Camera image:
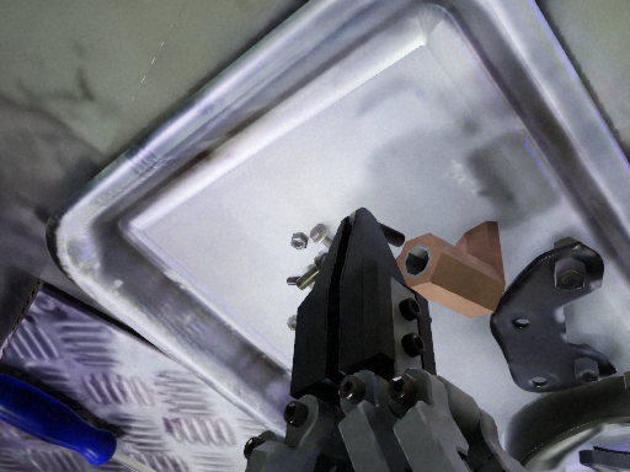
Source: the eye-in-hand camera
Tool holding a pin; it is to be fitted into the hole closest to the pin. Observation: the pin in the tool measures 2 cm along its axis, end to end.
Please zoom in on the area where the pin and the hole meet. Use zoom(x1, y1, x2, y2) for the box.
zoom(320, 190, 450, 320)
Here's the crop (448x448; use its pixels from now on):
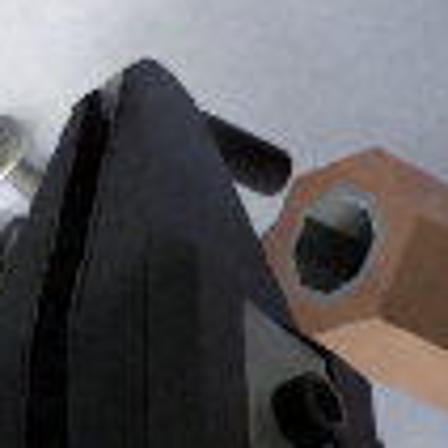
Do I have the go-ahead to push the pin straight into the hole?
No. Tilt the pin's back end 4° closer to the camera, pivoting on its leading end. Move the pin 3 mm down in the image and 3 mm closer to the camera. Then push it straight in.
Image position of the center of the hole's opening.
x=333, y=244
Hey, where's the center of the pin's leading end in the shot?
x=276, y=174
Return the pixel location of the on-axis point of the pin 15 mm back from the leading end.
x=154, y=115
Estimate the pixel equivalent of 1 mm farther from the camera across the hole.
7.6
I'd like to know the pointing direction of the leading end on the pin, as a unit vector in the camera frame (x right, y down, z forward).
[0.80, 0.35, 0.50]
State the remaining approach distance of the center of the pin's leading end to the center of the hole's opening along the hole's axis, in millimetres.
7 mm
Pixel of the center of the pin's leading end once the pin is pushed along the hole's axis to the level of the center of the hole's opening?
x=327, y=200
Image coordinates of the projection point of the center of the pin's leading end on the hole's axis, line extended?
x=282, y=218
